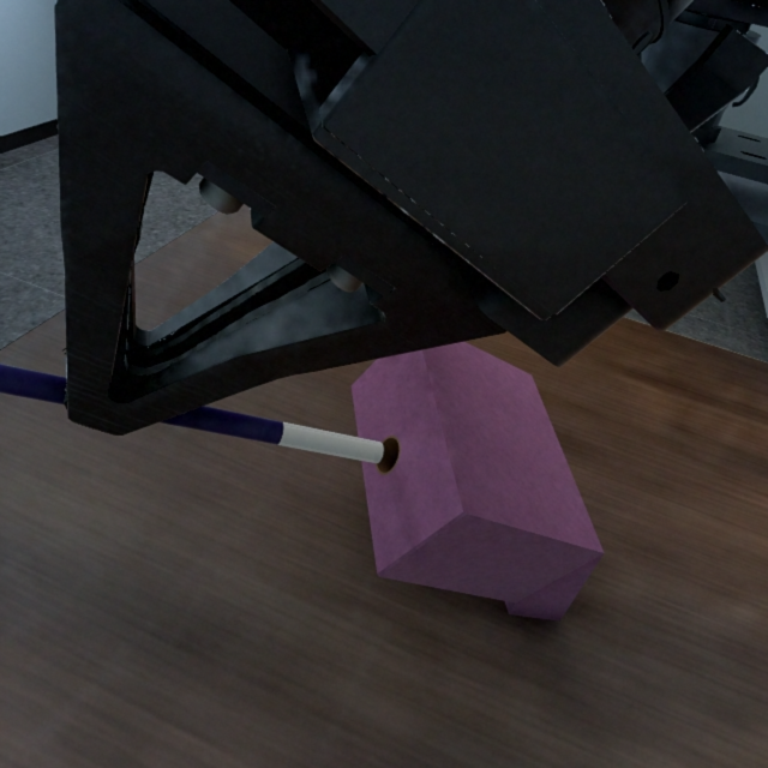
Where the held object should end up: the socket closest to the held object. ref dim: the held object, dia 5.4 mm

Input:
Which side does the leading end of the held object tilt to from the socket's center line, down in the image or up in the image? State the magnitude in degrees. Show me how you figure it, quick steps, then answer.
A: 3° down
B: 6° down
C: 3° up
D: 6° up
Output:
Leading end at (378, 452)
50 mm back along its center line: (172, 412)
If it were straight, that would be at (184, 389)
The difference has a component of 25.8 px down in the image
At about 4.83 px/mm, that's 25.8 / 4.83 = 5.3 mm
Its rear end leans asin(5.3 / 50) = 6° that way, so its leading end points up in the image
So: D
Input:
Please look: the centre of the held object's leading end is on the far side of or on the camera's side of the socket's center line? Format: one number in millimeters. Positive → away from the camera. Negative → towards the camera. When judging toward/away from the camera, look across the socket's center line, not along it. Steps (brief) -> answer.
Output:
Leading end at (378, 452), socket at (387, 455)
Gap along the axis ≈ 2.9 mm
Pushed straight in, it lands at (387, 455)
Its miss has a component of 0.3 px away from the camera
Scale that way ≈ 2.24 px/mm
Offset = 0.3 / 2.24 = 0.1 mm
So: +0.1
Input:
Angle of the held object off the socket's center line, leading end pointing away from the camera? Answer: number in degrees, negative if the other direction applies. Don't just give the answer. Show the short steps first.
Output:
If it were straight, the held object would be seen about 57° from end-on
It's seen about 63° from end-on
Its rear end leans 63 - 57 = 6° away from the camera, so its leading end points towards the camera
So: -6
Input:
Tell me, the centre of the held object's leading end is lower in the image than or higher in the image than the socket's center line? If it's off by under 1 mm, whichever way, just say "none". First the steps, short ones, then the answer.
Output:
Leading end at (378, 452), socket at (387, 455)
Gap along the axis ≈ 2.9 mm
Pushed straight in, it lands at (387, 455)
Its miss has a component of 0.7 px down in the image
Scale that way ≈ 4.01 px/mm
Offset = 0.7 / 4.01 = 0.2 mm
So: none
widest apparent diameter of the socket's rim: 36 px
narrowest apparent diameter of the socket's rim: 20 px
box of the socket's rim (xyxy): [376, 437, 399, 472]
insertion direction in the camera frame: [0.79, 0.32, 0.52]
